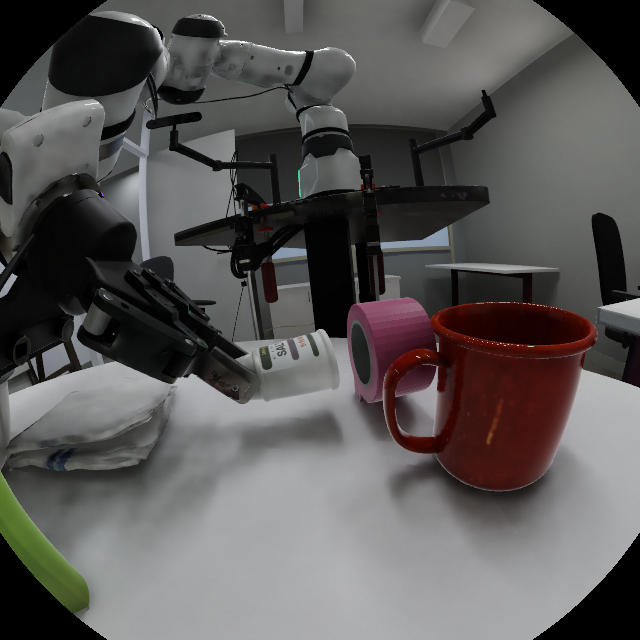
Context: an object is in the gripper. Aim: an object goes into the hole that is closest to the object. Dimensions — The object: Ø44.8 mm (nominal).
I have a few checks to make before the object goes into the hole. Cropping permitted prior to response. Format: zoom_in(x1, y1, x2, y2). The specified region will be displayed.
zoom_in(210, 290, 380, 460)
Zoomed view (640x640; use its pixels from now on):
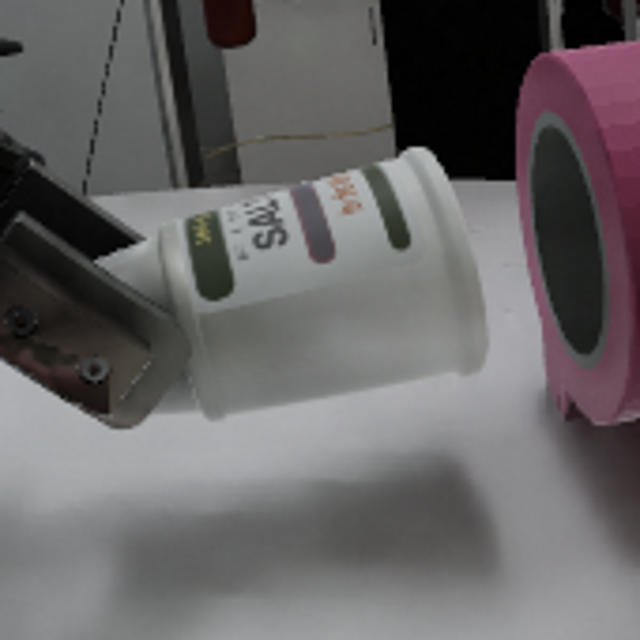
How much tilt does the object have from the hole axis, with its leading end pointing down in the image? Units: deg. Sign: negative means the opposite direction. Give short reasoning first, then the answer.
Leading end at [451, 259]
50 mm back along its center line: [193, 325]
If it were straight, that would be at [188, 298]
The difference has a component of 27.6 px down in the image
At about 5.37 px/mm, that's 27.6 / 5.37 = 5.1 mm
Its rear end leans asin(5.1 / 50) = 6° that way, so its leading end points up in the image
Answer: -6
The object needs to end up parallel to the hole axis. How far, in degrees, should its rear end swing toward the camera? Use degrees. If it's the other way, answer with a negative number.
-2
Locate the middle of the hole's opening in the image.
[564, 240]
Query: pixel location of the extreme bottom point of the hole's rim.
[583, 355]
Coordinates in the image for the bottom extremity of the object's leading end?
[481, 372]
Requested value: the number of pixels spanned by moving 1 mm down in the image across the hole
5.1
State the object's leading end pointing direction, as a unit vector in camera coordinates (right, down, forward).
[0.95, -0.23, 0.19]
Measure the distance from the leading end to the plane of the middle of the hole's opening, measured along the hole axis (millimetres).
22.7 mm
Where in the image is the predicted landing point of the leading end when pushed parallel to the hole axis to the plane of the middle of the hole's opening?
[565, 240]
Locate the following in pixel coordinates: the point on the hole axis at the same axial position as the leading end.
[450, 259]
